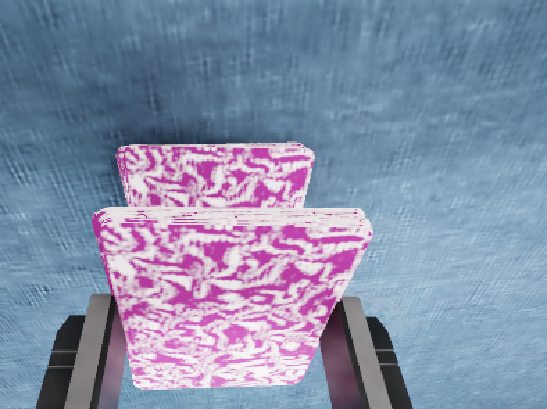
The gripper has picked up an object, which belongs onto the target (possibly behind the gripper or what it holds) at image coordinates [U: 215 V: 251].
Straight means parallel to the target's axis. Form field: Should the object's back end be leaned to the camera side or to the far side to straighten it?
The back end should be leaned 4° to the camera side.
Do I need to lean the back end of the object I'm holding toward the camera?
Yes.
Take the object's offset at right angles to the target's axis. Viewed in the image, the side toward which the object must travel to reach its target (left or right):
Left
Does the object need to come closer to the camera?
No.
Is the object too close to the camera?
Yes.
